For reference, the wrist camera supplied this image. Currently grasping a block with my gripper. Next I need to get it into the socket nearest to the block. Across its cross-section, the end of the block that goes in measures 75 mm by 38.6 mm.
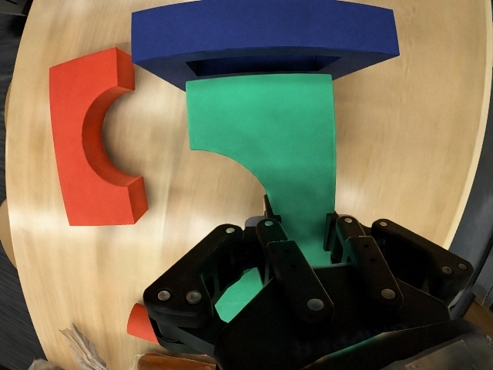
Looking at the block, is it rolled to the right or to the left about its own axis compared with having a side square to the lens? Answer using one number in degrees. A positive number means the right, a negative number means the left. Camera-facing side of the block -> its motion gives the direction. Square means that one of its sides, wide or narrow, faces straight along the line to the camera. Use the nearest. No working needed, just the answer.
5
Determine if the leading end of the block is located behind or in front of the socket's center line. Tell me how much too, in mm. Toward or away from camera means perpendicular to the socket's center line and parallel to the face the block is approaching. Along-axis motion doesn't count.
Unclear from this view: probably between 2.0 mm behind and 13.0 mm behind. I'd look again from closer, or from another side.
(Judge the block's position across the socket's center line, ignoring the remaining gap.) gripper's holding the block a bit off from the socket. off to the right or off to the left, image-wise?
to the left
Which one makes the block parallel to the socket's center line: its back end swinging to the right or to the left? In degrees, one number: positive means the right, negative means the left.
0
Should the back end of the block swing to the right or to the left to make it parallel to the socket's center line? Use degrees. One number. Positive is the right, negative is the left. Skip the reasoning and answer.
0
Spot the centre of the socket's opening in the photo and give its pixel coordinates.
[262, 64]
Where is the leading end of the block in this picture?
[257, 79]
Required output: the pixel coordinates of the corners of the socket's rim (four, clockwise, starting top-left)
[184, 61], [342, 56], [318, 71], [197, 76]
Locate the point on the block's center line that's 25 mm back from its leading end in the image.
[260, 122]
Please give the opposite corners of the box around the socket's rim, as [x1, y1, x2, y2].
[184, 56, 342, 76]
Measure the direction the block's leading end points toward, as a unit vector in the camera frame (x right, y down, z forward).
[-0.07, -0.97, -0.24]
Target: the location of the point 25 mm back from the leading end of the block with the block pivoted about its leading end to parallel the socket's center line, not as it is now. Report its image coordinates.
[260, 122]
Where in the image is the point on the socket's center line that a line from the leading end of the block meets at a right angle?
[263, 77]
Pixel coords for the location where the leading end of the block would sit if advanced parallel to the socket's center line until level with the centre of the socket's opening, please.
[256, 66]
